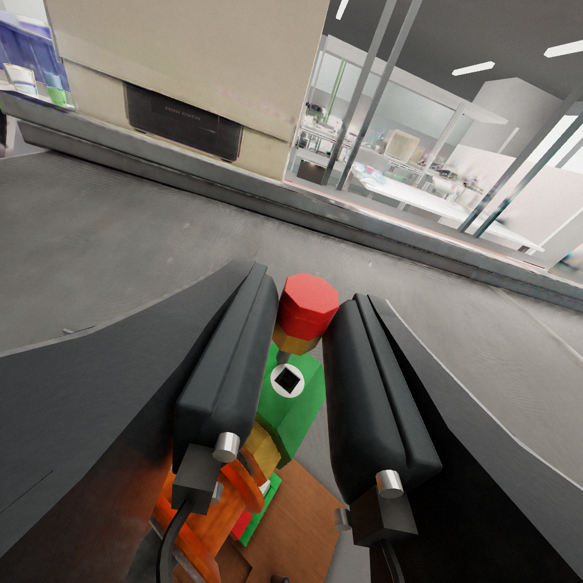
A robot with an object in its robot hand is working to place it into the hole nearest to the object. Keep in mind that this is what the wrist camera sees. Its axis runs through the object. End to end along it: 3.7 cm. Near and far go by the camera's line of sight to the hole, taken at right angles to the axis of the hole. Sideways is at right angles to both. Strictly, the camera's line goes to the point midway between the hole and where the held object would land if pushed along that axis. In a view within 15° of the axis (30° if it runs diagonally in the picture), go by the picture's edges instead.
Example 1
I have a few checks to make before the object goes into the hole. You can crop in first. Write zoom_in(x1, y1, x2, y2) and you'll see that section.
zoom_in(200, 300, 320, 420)
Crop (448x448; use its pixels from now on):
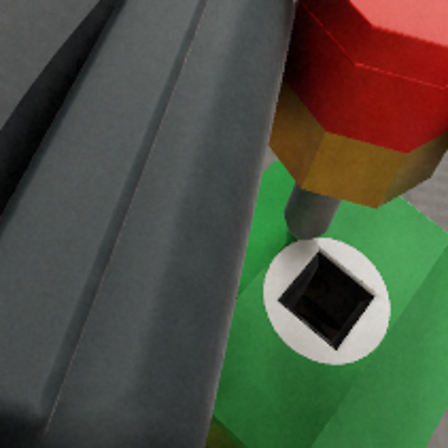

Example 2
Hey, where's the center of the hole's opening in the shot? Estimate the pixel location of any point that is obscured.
(328,297)

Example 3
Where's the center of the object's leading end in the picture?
(303,226)

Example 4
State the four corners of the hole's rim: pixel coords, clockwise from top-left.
(320,253), (372,296), (335,345), (282,298)

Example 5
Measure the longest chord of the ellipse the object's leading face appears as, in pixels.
44

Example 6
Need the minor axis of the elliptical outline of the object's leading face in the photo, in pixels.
38

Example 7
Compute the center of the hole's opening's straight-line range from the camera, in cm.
8.9 cm

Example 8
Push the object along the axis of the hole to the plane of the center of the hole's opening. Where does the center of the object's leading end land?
(301,229)

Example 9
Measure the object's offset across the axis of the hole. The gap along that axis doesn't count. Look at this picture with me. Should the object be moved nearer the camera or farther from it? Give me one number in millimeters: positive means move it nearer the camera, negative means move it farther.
+5 mm

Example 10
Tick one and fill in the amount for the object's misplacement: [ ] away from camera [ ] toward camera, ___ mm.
Away from camera, 5 mm

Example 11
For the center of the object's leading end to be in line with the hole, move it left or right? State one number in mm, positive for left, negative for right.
-6
